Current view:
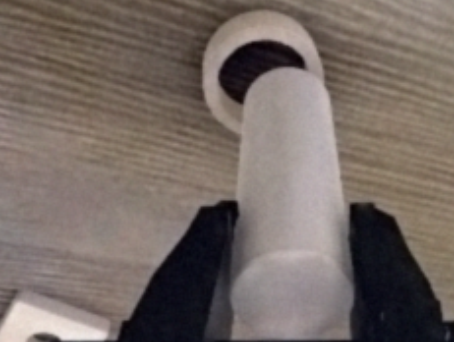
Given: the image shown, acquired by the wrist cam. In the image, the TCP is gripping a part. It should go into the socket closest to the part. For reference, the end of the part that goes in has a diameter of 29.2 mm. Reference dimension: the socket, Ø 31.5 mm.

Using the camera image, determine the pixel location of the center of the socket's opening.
(264, 86)
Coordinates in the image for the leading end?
(287, 107)
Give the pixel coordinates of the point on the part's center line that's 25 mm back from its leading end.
(288, 147)
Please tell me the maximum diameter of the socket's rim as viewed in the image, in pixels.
94
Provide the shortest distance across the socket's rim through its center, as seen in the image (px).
86
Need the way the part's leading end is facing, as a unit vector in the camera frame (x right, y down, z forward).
[0.02, -0.66, 0.76]
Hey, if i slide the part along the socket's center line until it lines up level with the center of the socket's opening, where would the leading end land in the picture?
(285, 102)
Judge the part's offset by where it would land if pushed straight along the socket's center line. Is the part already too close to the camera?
No
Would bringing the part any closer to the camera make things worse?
No
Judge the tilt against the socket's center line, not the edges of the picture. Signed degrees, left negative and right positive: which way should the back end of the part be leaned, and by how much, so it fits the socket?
+6°
